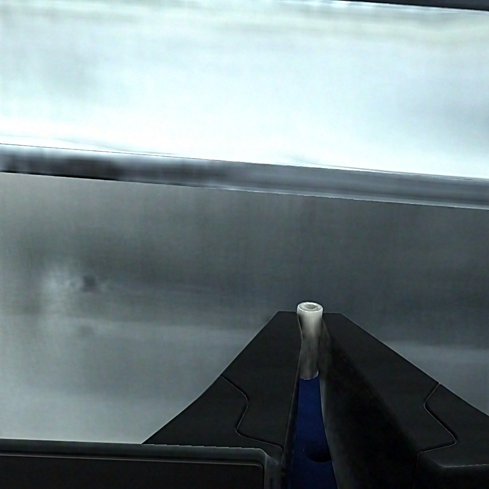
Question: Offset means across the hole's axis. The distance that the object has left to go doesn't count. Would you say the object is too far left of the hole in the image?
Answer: Yes
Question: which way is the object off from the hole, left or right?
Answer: left
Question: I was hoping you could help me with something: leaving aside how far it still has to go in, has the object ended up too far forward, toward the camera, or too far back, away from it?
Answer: back
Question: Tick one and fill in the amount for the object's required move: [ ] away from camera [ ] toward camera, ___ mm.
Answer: Toward camera, 2 mm
